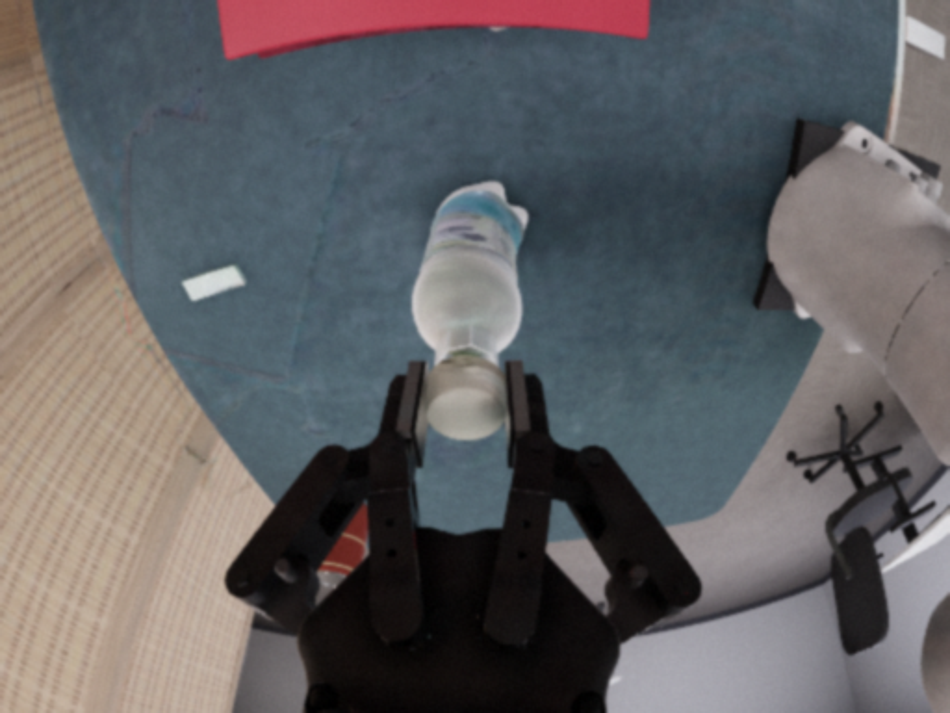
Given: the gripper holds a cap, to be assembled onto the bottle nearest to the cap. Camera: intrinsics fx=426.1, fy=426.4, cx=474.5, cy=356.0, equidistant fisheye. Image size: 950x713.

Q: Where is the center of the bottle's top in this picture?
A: (467, 368)
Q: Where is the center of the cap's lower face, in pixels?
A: (466, 384)
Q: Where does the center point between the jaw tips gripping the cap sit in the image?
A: (466, 387)
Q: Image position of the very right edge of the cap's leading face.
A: (506, 386)
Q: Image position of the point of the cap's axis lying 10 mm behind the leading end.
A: (465, 403)
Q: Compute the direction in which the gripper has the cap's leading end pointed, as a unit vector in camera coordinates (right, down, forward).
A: [0.02, -0.66, 0.75]
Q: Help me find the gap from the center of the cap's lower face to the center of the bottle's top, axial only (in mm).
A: 7.6
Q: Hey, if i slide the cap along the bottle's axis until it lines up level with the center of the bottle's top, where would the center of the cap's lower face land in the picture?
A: (467, 371)
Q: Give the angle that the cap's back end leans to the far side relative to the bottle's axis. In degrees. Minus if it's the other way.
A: 1
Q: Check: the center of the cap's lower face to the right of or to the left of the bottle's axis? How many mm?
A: 0.1 mm right
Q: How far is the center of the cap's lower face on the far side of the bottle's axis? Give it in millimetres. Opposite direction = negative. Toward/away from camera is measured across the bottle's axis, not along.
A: 1.9
